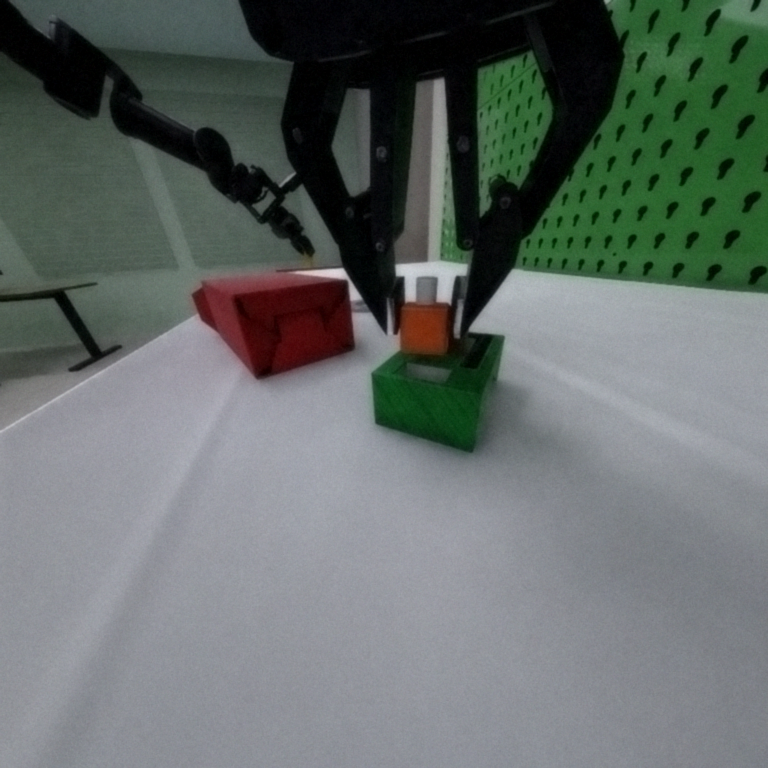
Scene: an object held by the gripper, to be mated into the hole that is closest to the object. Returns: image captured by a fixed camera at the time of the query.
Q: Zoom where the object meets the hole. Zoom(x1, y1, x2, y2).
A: zoom(330, 240, 490, 400)
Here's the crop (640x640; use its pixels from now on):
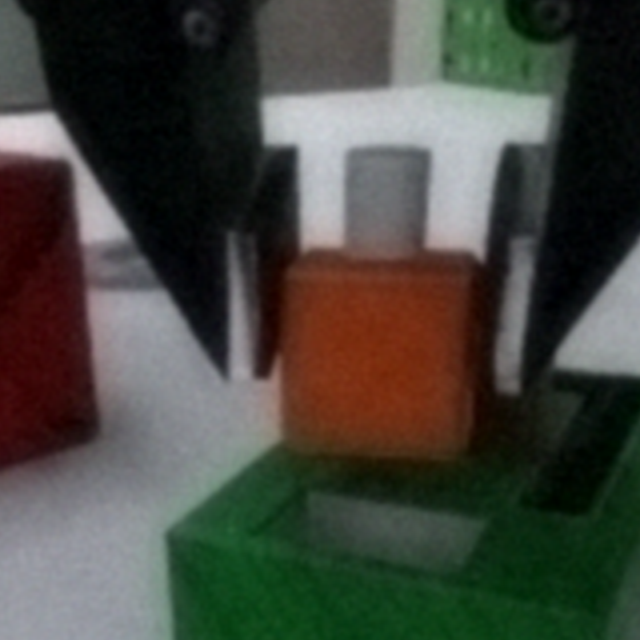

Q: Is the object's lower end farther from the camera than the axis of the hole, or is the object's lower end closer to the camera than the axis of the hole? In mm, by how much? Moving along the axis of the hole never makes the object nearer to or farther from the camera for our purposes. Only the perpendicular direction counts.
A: farther, 7 mm

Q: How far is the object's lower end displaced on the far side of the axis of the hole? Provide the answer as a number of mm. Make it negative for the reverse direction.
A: 7

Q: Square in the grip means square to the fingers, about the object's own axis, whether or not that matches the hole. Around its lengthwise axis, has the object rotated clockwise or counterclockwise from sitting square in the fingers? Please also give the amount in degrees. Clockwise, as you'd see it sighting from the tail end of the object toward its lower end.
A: 0°

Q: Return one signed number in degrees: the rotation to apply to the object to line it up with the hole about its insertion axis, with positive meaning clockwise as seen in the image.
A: 14

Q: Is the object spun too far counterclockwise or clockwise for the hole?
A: Counterclockwise

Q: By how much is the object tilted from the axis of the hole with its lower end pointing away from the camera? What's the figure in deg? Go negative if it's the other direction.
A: -1
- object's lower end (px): (375, 440)
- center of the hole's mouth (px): (373, 525)
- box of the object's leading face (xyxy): [280, 419, 466, 465]
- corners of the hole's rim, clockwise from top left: (254, 533), (306, 485), (491, 516), (454, 572)
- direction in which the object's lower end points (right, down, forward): [0.03, 0.88, 0.47]
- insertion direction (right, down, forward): [0.05, 0.88, 0.48]
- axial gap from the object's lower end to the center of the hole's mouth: 9 mm
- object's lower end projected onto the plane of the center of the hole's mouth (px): (373, 501)
